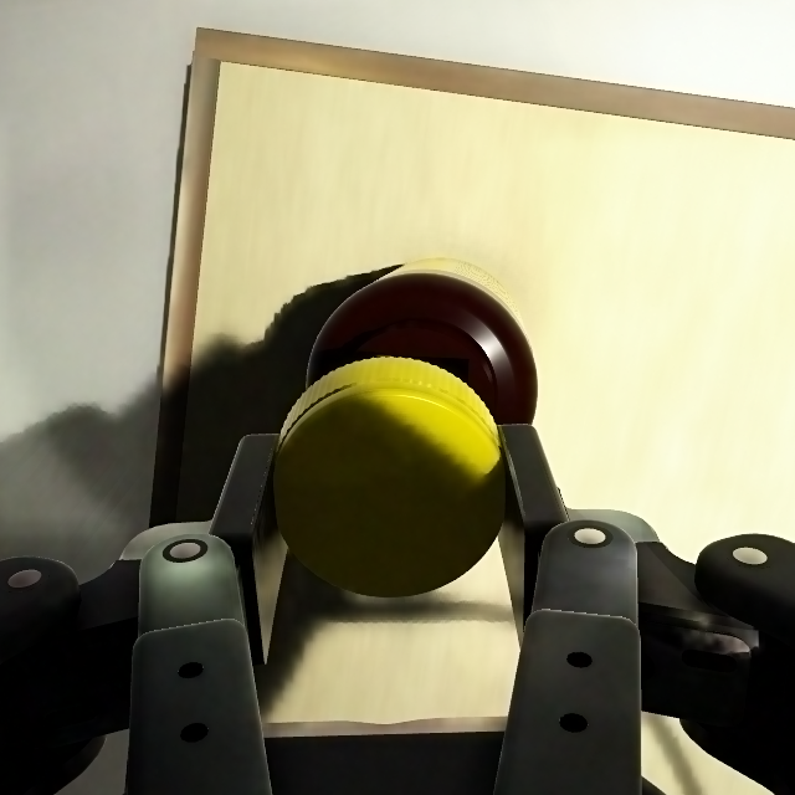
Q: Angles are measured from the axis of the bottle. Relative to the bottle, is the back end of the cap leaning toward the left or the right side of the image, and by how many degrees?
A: Toward the right side, 6 degrees
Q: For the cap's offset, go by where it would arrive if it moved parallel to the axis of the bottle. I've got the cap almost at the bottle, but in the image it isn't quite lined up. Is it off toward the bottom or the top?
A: bottom
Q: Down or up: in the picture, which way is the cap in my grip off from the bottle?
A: down
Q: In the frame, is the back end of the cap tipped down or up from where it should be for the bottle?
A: down
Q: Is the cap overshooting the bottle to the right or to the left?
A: left
